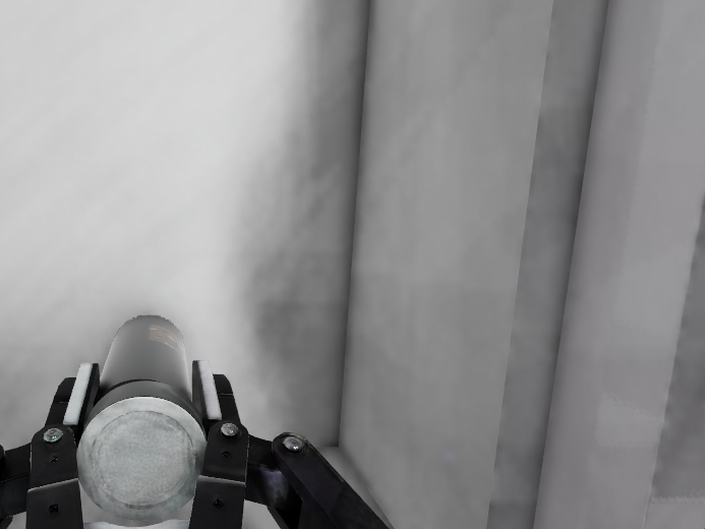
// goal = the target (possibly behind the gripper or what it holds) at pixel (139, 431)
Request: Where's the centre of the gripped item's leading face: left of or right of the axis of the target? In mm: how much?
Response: 1.9 mm right
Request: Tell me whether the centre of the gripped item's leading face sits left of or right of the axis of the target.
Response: Right
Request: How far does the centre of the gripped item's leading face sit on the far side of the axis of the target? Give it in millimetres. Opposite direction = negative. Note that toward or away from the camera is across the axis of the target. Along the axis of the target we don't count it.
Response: -4.8
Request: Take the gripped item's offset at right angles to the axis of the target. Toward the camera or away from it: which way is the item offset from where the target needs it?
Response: Toward
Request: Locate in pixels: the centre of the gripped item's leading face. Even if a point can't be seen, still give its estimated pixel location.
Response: (144, 438)
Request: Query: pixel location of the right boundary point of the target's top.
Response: (195, 435)
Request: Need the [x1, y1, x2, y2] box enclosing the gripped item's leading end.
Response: [83, 381, 204, 494]
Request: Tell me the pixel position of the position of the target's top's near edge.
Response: (145, 378)
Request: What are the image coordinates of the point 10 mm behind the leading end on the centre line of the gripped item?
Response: (142, 455)
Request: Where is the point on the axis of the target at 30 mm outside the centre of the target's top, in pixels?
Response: (133, 484)
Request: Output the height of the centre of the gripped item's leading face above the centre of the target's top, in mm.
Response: 12.7
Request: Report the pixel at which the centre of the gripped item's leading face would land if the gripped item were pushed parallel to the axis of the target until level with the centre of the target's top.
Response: (146, 419)
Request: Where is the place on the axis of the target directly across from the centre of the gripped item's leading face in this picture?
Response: (137, 451)
